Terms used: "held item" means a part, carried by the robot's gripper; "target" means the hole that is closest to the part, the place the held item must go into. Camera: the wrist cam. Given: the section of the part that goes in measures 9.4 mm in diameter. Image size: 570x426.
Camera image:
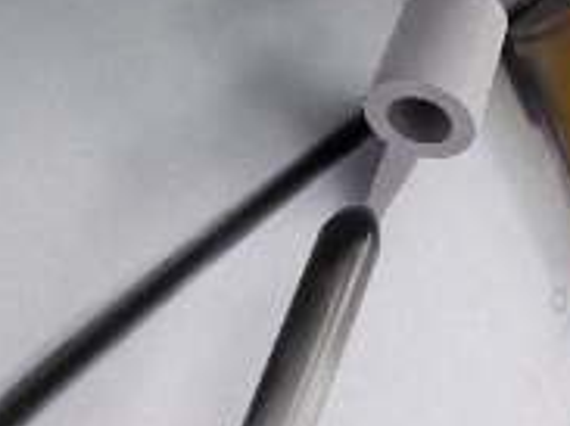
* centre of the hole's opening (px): (419, 121)
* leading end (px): (360, 213)
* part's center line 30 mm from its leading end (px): (291, 394)
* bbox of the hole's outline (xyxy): [386, 96, 452, 144]
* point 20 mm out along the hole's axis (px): (387, 213)
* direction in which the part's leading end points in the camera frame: [0.35, -0.90, 0.26]
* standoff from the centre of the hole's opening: 24 mm
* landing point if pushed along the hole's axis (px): (402, 99)

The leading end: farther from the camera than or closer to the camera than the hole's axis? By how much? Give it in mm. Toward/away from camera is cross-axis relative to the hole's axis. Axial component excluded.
closer, 4 mm

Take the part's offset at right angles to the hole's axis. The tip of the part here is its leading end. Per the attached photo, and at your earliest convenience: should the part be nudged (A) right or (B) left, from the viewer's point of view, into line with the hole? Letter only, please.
A

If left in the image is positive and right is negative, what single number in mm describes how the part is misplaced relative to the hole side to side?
+4 mm
